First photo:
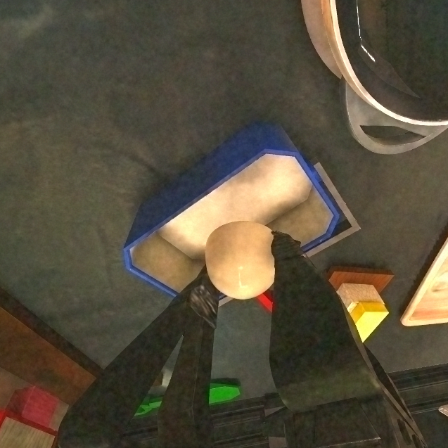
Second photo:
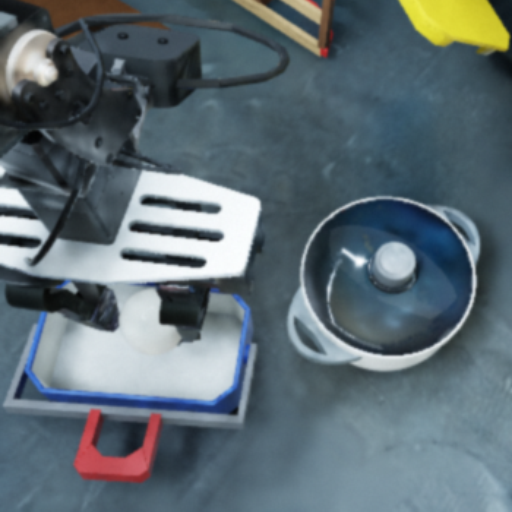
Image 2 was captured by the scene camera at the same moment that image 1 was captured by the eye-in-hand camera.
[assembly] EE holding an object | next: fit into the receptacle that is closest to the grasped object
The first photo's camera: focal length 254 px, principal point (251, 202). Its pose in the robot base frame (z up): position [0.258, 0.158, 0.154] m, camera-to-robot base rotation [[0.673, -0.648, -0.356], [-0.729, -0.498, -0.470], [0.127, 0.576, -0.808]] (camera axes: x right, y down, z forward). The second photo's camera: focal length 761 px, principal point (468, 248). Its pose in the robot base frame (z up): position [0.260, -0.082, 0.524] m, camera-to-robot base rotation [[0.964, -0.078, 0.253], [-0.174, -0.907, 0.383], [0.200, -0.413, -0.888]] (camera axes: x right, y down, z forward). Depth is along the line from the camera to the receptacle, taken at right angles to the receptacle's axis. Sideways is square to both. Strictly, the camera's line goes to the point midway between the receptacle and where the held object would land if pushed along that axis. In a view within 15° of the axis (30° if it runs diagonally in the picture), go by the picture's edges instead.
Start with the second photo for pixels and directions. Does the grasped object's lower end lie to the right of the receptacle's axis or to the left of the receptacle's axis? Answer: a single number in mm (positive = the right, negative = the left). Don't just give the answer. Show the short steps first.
Leading end at (157, 325), receptacle at (142, 338)
Gap along the axis ≈ 13.0 mm
Pushed straight in, it lands at (161, 331)
Its miss has a component of 19.5 px to the right
Scale that way ≈ 1.75 px/mm
Offset = 19.5 / 1.75 = 11.1 mm
So: 11.1

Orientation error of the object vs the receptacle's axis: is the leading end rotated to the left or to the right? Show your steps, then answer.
Leading end at (157, 325)
20 mm back along its center line: (147, 314)
If it were straight, that would be at (152, 313)
The difference has a component of 3.8 px to the left
At about 1.85 px/mm, that's 3.8 / 1.85 = 2.1 mm
Its back end leans asin(2.1 / 20) = 6° that way, so its leading end points to the right
So: right
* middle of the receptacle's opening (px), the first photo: (232, 242)
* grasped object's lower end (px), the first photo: (242, 245)
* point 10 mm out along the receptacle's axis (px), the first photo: (233, 255)
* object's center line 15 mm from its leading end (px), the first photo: (243, 268)
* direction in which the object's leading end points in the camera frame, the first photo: [-0.04, -0.64, 0.76]
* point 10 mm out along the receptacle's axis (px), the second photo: (139, 333)
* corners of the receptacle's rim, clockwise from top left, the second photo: (56, 275), (248, 294), (230, 402), (24, 386)
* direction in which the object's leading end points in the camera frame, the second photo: [-0.08, 0.41, 0.91]
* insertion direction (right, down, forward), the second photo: [-0.20, 0.41, 0.89]
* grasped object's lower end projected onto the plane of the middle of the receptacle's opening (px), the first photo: (240, 229)
